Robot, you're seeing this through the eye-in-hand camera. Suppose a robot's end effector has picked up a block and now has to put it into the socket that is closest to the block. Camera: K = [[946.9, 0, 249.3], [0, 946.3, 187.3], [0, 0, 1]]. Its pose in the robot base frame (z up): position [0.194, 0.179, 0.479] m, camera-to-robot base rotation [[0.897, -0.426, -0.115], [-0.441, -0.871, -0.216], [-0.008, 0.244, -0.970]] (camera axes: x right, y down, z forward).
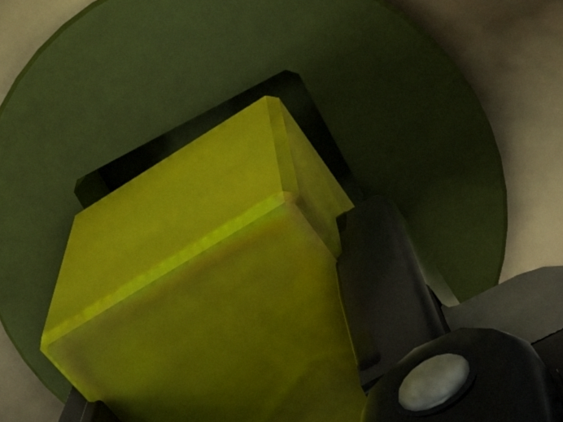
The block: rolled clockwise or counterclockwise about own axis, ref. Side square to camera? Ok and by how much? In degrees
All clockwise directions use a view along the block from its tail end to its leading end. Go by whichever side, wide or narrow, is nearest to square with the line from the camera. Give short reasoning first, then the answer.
Across its leading end, its midline runs from [140, 301] to [339, 182]
Square to the camera, that would run from [118, 251] to [356, 235]
So it's rolled about 30° counterclockwise
Answer: counterclockwise, 30 deg
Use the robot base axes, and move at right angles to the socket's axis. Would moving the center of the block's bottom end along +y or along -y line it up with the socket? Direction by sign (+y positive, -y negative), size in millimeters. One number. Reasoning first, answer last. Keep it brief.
Move right ≈ 0.4 mm, along [0.87, -0.50, 0.00]
Move farther from the camera ≈ 1.6 mm, along [-0.50, -0.87, 0.00]
y: 0.4 × -0.5 + 1.6 × -0.87 = -1.6 mm
Answer: -1.6
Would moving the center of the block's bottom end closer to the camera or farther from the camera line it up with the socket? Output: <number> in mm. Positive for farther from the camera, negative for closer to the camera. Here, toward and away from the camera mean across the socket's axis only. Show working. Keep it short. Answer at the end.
Leading end at [237, 243], socket at [241, 233]
Gap along the axis ≈ 9.6 mm
Pushed straight in, it lands at [238, 222]
Its miss has a component of 11.0 px closer to the camera
Scale that way ≈ 7.0 px/mm
Offset = 11.0 / 7.0 = 1.6 mm
Answer: +1.6
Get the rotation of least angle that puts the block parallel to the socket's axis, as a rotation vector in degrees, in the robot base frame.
[-11, 2, 0]
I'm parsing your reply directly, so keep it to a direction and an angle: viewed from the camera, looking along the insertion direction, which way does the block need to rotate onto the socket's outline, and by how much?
clockwise 5°
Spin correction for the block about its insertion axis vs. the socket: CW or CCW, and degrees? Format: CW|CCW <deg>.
CW 5
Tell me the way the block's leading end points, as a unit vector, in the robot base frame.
[0.04, 0.20, -0.98]
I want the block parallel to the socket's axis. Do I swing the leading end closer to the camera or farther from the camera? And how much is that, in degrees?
farther, 11 deg
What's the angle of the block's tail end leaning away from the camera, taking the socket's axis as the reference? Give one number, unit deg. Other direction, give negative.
+11
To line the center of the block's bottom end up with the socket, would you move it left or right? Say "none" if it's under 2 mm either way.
none
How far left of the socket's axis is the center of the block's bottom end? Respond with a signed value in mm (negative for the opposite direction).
+0.4
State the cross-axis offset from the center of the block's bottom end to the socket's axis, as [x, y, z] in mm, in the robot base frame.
[-0.4, -1.6, 0.0]
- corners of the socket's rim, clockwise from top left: [68, 183], [295, 63], [409, 281], [191, 388]
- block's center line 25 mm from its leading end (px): [245, 359]
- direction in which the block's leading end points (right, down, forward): [-0.04, -0.43, 0.90]
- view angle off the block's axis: 29 deg
